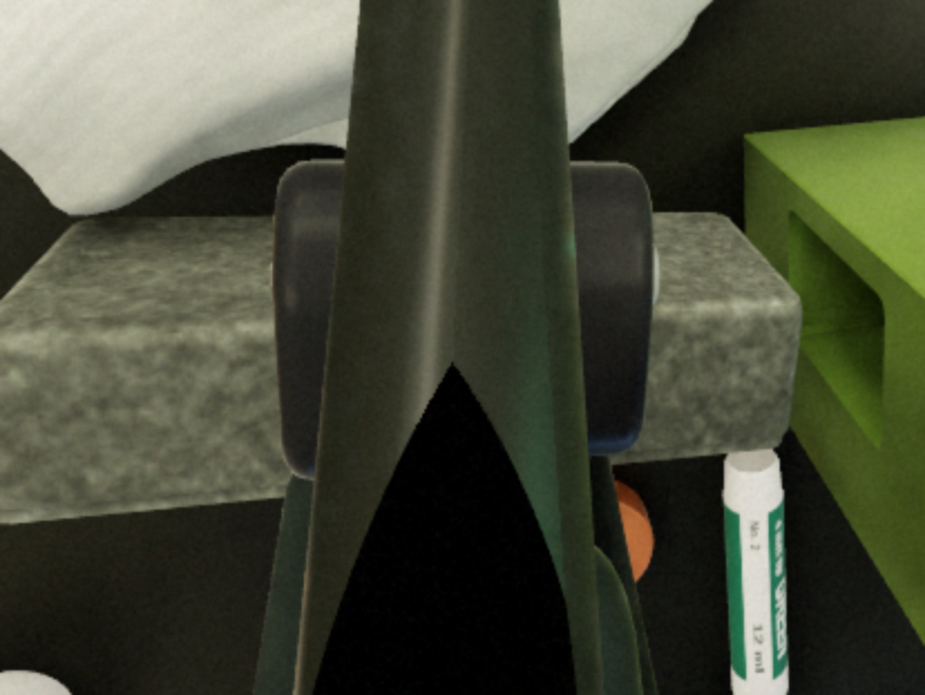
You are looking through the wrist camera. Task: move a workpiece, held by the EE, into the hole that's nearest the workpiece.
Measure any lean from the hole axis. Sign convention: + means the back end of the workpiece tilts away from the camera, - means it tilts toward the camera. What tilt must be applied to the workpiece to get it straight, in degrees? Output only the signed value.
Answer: +5
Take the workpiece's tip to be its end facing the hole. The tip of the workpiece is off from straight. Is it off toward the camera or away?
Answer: away
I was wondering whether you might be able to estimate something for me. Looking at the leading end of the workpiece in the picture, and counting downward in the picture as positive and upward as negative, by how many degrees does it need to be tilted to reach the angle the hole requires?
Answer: -5°
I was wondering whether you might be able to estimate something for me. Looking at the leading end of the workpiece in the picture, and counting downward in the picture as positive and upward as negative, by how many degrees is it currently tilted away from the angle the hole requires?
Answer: +5°
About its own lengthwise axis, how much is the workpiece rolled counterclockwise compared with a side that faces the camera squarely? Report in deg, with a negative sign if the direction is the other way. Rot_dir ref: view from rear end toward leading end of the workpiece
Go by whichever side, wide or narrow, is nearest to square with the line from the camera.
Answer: -26
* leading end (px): (756, 317)
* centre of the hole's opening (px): (830, 318)
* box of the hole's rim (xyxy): [788, 206, 885, 456]
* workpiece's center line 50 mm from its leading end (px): (514, 329)
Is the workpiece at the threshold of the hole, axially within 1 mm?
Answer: no
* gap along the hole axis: 15.5 mm
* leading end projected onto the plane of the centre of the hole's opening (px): (825, 307)
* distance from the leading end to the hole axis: 3.2 mm
